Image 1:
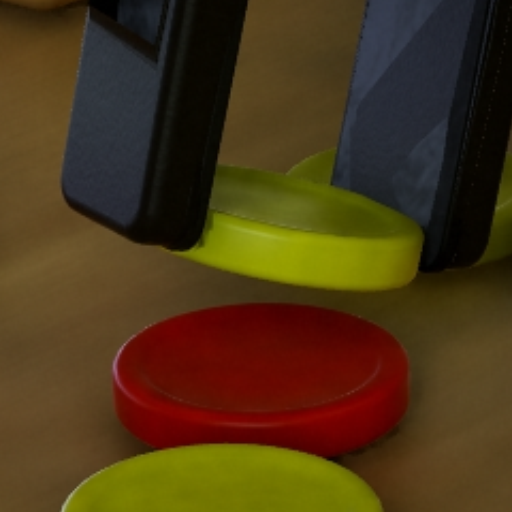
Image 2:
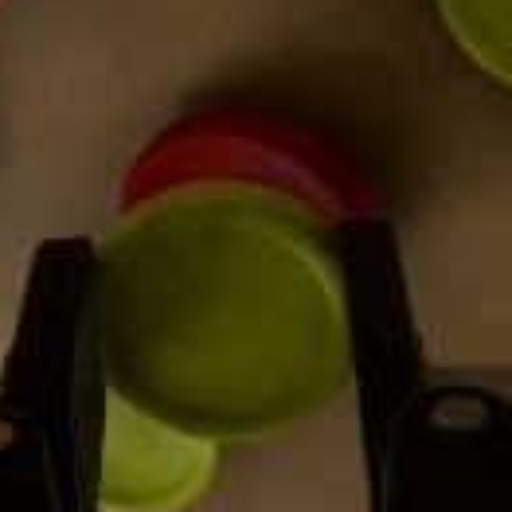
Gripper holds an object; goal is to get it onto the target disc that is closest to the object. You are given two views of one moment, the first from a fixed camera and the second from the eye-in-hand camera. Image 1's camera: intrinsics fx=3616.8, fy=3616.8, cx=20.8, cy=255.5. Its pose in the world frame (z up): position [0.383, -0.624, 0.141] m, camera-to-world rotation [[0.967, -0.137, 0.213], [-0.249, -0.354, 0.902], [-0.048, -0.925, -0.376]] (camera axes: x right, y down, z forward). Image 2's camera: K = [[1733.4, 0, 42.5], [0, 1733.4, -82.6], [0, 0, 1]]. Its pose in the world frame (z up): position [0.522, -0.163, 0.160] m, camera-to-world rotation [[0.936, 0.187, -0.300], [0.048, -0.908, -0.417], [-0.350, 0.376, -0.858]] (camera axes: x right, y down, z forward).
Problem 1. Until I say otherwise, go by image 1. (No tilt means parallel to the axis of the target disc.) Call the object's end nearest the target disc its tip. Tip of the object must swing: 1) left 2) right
2
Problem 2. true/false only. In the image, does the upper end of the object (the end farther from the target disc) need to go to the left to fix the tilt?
true
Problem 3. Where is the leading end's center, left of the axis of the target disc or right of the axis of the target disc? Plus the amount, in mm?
1 mm right
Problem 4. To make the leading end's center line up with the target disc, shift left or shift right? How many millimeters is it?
1 mm left
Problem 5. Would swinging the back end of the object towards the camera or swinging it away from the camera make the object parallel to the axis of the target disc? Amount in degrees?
10° towards
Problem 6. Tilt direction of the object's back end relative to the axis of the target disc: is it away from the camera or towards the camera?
away
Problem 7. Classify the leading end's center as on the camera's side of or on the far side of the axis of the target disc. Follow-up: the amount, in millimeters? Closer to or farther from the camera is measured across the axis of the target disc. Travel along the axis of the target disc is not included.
0 mm
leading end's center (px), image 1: [266, 250]
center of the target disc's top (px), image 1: [260, 357]
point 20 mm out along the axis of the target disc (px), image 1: [256, 182]
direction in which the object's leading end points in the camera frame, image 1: [-0.18, 0.96, 0.22]
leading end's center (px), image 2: [222, 299]
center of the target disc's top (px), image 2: [240, 240]
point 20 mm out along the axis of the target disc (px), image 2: [196, 335]
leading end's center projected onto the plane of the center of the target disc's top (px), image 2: [248, 243]
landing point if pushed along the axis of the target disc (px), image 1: [269, 356]
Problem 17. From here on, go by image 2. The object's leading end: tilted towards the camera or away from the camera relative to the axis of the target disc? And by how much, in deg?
10° away
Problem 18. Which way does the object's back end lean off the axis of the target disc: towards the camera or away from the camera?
towards
